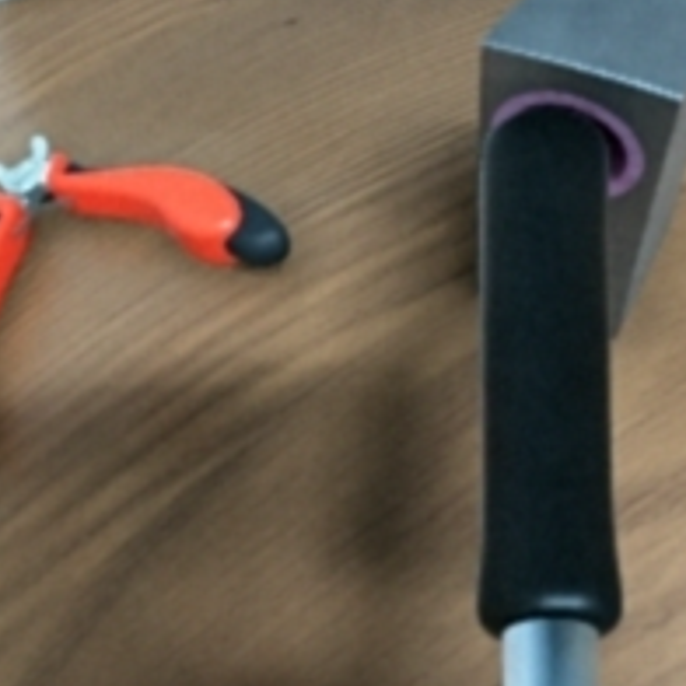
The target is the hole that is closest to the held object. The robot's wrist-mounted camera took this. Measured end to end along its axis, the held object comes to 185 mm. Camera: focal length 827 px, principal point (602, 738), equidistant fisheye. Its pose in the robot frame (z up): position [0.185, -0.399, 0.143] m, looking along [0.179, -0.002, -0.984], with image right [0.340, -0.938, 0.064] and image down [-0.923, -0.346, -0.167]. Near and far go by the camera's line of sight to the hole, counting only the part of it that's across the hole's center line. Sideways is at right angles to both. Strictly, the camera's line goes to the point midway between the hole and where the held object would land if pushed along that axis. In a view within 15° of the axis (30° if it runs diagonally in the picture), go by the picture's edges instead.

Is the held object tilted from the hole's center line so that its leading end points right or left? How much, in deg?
left, 19.5 deg

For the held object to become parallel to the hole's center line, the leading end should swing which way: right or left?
right

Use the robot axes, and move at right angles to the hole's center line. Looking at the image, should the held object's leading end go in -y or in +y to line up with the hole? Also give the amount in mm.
-y, 2.3 mm

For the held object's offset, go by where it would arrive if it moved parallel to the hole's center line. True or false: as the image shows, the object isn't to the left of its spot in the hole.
False

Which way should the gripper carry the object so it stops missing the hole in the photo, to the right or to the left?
It should carry it to the right.

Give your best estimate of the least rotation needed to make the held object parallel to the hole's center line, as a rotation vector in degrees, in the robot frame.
[0, -1, -22]

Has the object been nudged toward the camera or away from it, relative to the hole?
Toward it

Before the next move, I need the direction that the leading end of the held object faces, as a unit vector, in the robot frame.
[0.93, 0.37, -0.02]

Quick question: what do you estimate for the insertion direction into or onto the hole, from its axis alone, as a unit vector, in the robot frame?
[1.00, 0.00, 0.00]
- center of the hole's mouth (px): (565, 147)
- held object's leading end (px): (545, 137)
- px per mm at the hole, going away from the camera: 4.2
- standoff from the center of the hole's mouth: 3.4 mm
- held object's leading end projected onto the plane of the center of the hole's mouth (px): (553, 126)
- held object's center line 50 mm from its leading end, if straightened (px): (400, 364)
